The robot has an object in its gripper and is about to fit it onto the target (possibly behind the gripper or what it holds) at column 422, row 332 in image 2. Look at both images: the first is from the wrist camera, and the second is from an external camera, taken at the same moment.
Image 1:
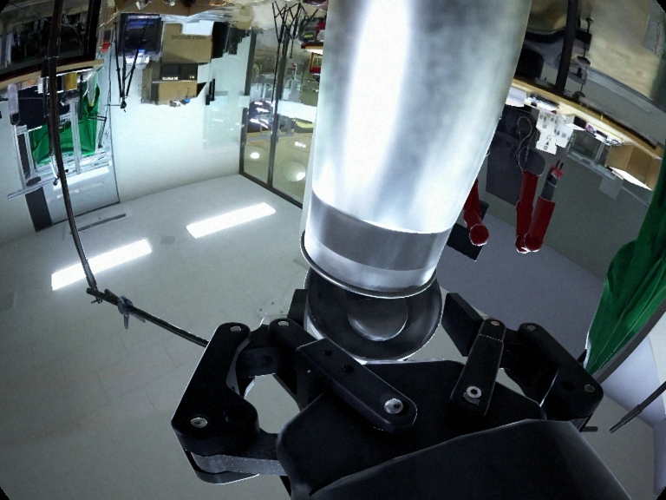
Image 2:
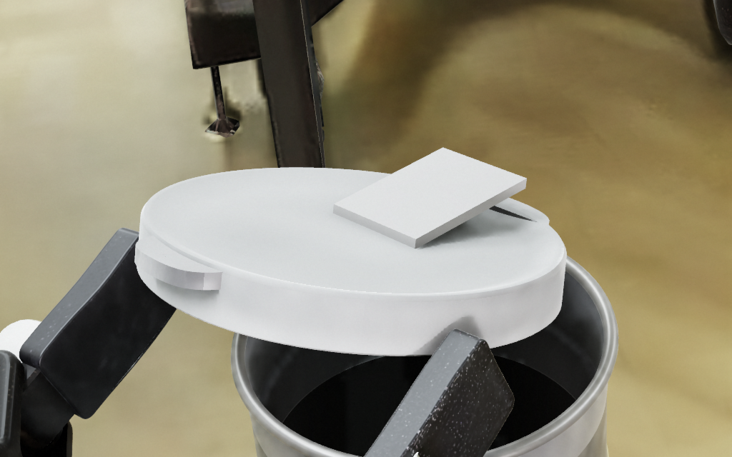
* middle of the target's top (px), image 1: [370, 250]
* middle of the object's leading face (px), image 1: [376, 290]
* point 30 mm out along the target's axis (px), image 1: [359, 288]
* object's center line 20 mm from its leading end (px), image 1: [370, 304]
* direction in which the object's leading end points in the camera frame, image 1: [0.09, -0.57, -0.82]
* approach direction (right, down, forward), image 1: [0.17, -0.82, -0.54]
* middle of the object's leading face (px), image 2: [349, 282]
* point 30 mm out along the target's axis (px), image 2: [413, 218]
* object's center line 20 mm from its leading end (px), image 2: [358, 189]
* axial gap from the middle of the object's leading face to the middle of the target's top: 19 mm
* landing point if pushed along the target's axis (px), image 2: [357, 354]
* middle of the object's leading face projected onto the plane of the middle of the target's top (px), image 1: [385, 265]
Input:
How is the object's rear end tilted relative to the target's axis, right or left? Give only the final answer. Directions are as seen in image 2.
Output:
right
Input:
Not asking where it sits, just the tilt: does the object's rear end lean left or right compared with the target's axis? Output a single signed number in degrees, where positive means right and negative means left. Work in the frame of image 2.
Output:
11
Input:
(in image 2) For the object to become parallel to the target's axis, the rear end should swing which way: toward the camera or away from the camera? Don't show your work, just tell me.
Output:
toward
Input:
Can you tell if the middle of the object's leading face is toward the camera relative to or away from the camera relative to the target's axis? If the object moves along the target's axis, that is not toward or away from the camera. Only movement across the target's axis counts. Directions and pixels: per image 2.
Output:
toward
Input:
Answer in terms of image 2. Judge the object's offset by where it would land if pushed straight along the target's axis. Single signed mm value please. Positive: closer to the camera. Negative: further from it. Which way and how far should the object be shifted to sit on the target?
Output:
-5
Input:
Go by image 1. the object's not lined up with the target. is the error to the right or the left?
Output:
to the right
